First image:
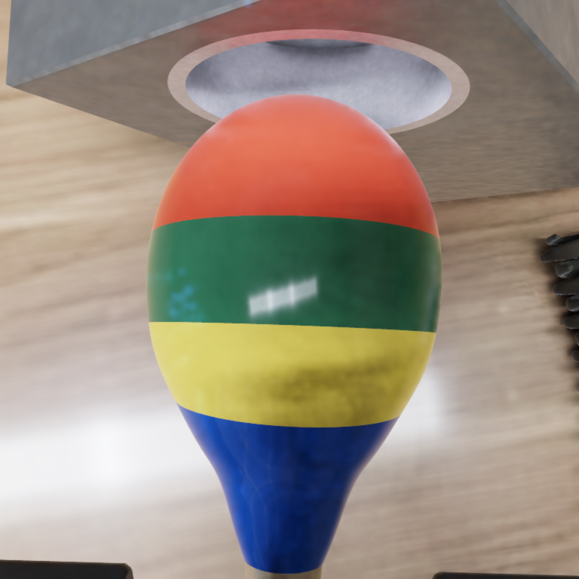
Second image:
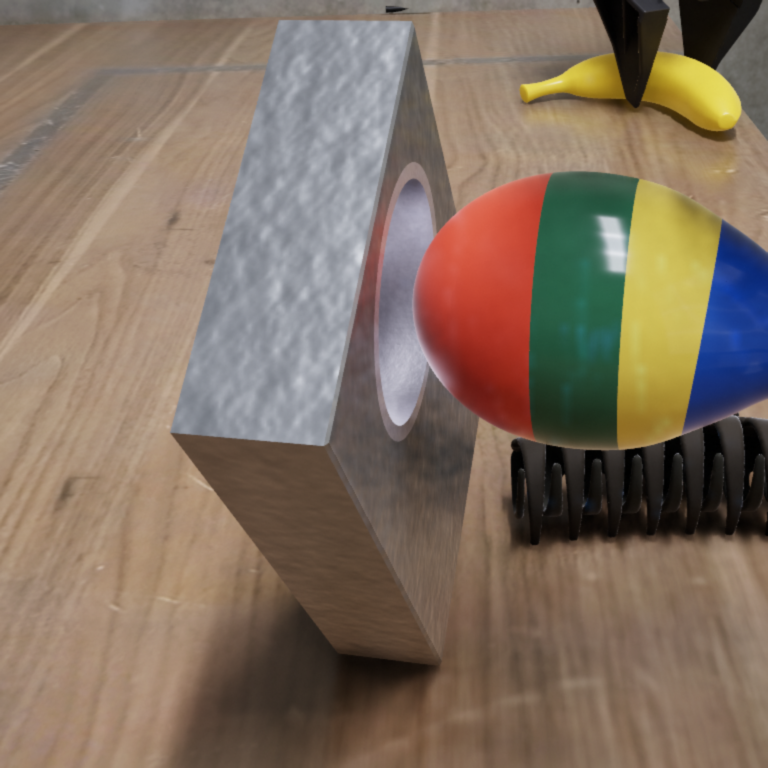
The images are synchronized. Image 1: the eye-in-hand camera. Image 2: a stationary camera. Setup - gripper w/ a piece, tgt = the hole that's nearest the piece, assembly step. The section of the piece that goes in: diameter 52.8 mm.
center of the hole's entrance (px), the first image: (317, 95)
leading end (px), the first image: (300, 99)
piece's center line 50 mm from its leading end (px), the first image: (291, 350)
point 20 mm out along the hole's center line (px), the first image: (314, 192)
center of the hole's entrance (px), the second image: (409, 302)
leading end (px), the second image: (415, 291)
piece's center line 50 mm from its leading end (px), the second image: (652, 319)
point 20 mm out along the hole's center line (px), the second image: (500, 308)
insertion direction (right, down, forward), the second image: [-0.97, -0.07, 0.23]
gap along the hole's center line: 2.3 mm
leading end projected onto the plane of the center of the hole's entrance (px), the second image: (404, 291)
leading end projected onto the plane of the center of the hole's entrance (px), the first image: (301, 87)
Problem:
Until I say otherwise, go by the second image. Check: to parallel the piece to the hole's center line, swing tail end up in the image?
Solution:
yes
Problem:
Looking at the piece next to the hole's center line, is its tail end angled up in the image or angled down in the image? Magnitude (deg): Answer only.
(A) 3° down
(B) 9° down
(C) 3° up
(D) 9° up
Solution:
A
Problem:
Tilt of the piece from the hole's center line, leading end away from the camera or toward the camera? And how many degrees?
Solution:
toward, 1°
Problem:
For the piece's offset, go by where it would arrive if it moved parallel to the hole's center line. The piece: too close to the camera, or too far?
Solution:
Too close
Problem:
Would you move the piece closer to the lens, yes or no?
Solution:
No
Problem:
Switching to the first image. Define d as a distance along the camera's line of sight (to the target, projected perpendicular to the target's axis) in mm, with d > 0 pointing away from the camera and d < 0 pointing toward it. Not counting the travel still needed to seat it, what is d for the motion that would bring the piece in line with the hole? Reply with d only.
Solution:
4.2
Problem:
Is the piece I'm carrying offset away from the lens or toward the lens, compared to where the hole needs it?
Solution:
It's offset toward the lens.
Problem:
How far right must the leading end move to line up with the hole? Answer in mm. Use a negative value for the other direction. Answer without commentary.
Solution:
3.3
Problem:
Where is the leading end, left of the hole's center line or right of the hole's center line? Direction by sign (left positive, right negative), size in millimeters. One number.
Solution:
3.3
